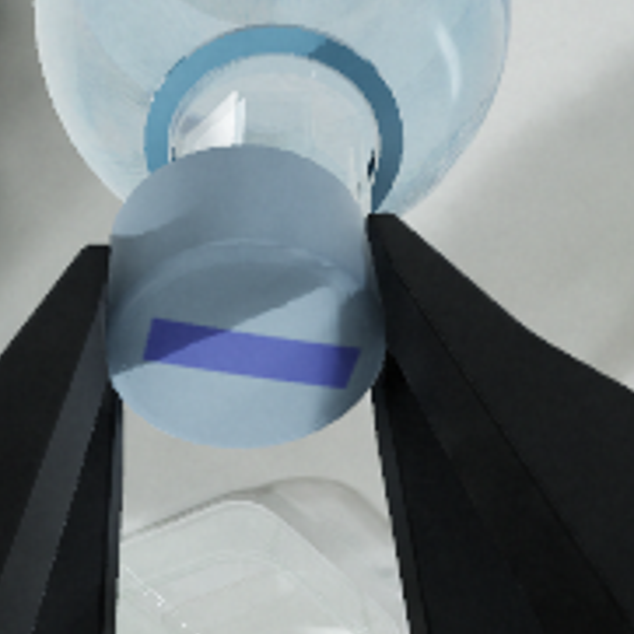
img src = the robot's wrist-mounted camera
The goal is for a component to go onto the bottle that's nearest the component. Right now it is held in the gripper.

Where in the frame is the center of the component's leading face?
(239, 255)
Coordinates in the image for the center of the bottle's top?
(273, 228)
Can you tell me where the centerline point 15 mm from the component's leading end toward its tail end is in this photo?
(245, 343)
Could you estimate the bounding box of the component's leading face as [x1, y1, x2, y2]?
[109, 144, 367, 351]
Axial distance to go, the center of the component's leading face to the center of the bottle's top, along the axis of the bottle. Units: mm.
2.1 mm
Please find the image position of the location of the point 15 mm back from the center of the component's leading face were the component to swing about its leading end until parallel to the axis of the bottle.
(234, 339)
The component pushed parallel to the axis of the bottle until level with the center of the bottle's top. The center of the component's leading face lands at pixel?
(239, 245)
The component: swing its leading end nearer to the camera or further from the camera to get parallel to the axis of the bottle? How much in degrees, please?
further, 2°
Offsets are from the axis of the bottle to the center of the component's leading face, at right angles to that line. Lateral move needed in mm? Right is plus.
3.7 mm
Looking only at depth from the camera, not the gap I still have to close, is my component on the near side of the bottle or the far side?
It's on the far side.
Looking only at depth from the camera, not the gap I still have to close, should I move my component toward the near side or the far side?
Toward the near side.
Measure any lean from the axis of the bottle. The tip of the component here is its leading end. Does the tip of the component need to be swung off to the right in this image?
Yes.
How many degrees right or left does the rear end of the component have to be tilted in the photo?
4° left.
